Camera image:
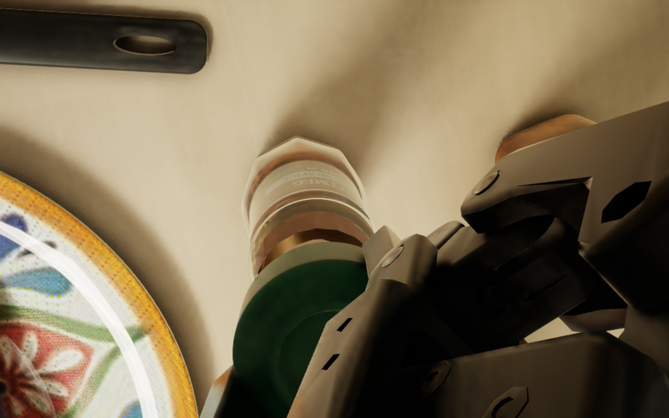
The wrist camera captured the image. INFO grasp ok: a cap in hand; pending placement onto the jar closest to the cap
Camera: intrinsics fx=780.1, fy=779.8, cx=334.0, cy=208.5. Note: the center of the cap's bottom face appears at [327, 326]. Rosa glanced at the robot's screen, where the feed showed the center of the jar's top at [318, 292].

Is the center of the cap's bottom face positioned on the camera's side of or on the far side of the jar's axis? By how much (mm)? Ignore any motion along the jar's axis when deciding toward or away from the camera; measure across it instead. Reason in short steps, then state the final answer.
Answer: Leading end at [327, 326], jar at [318, 292]
Gap along the axis ≈ 33.0 mm
Pushed straight on, it lands at [318, 274]
Its miss has a component of 17.6 px towards the camera
Scale that way ≈ 3.46 px/mm
Offset = 17.6 / 3.46 = 5.1 mm
Answer: Camera's side, 5.1 mm
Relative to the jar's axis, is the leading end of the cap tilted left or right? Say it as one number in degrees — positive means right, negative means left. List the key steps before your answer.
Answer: Leading end at [327, 326]
10 mm back along its center line: [330, 343]
If it were straight, that would be at [331, 345]
The difference has a component of 0.8 px left
At about 4.64 px/mm, that's 0.8 / 4.64 = 0.2 mm
Its rear end leans asin(0.2 / 10) = 1° that way, so its leading end points right
Answer: +1
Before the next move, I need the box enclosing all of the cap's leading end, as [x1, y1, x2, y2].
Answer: [238, 241, 415, 406]
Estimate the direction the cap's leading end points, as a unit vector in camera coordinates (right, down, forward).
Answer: [-0.06, -0.24, 0.97]
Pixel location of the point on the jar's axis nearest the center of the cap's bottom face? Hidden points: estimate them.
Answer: [328, 346]
